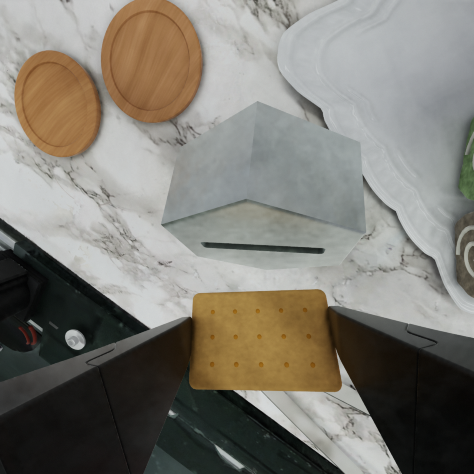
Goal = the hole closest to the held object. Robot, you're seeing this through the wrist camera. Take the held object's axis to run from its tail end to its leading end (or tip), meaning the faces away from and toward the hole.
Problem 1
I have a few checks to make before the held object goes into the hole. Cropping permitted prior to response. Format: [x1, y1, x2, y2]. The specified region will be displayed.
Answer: [140, 200, 400, 460]
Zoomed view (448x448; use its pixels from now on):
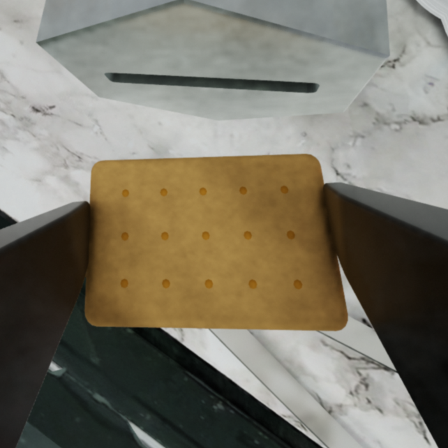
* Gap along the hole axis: 2.15 cm
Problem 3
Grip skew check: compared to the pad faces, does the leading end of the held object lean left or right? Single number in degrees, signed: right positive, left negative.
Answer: +3
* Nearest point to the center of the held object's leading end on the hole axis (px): (200, 160)
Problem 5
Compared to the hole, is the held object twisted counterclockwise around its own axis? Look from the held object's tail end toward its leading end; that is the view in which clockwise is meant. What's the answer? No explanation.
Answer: No
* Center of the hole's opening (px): (207, 82)
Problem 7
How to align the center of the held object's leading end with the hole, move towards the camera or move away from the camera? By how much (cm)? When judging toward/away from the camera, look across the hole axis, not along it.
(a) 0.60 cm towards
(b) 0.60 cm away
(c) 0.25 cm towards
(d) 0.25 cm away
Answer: d
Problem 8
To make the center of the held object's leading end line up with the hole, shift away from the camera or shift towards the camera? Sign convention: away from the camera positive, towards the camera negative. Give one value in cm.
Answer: +0.25
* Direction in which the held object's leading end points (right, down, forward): [0.00, -0.91, 0.42]
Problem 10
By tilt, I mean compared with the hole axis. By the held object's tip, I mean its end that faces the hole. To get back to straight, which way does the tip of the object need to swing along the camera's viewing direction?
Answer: Toward the camera
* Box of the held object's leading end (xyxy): [91, 151, 317, 165]
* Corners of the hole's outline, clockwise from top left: (101, 72), (320, 83), (315, 93), (111, 82)
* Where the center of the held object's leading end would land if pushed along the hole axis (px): (208, 80)
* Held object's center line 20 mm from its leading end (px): (204, 242)
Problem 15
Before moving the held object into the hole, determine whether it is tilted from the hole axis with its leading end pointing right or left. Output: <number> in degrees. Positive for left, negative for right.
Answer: +7
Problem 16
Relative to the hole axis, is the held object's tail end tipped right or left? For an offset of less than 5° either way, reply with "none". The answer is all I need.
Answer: Right
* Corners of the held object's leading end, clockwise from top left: (91, 159), (317, 151), (312, 158), (99, 165)
